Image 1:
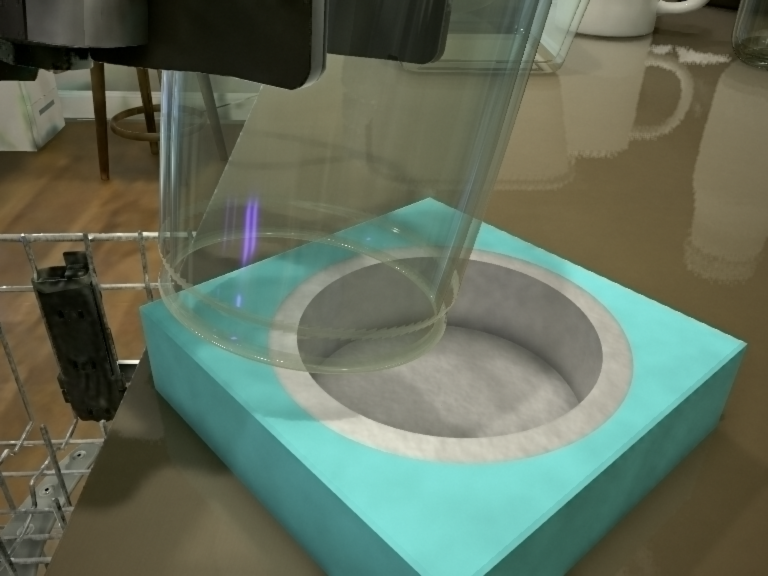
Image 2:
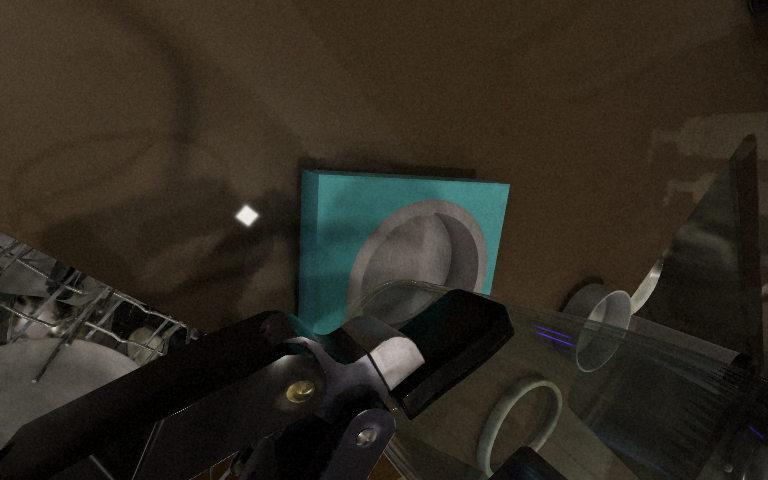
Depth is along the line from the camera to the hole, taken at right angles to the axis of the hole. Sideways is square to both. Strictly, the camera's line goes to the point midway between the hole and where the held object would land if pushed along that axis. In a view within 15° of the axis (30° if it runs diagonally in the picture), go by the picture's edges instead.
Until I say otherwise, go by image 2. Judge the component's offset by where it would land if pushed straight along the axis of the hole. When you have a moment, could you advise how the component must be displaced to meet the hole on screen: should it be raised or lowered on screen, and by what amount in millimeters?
Raised, 32.9 mm
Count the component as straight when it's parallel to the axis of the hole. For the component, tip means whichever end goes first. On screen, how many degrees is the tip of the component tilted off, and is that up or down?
11°, down
